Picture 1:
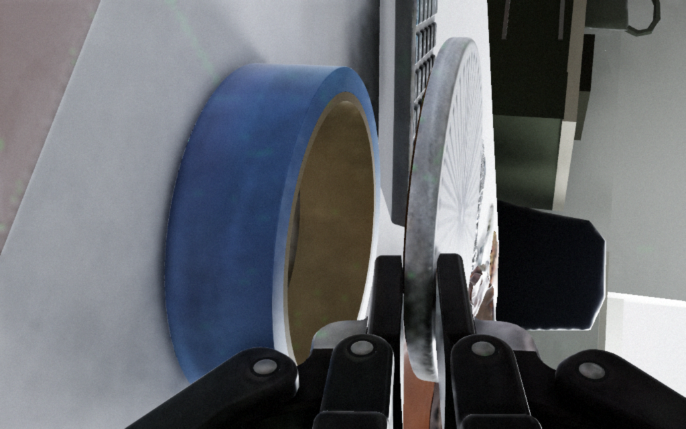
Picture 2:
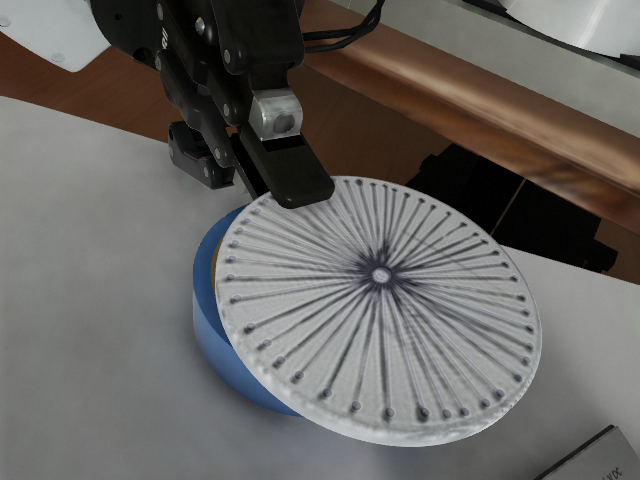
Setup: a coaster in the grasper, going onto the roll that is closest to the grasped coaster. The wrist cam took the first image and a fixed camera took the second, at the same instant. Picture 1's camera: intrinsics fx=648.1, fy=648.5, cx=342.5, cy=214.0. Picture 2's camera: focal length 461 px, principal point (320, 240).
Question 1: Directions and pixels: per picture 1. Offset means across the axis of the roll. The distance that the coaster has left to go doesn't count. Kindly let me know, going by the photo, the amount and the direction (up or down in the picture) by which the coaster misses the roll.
Up, 12.5 mm

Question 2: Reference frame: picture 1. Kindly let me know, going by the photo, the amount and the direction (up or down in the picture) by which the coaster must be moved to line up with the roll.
Down, 12.5 mm

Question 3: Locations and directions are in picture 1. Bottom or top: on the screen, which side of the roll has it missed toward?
top

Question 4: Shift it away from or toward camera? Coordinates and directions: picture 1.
Toward

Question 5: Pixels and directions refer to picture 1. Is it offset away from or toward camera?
Away
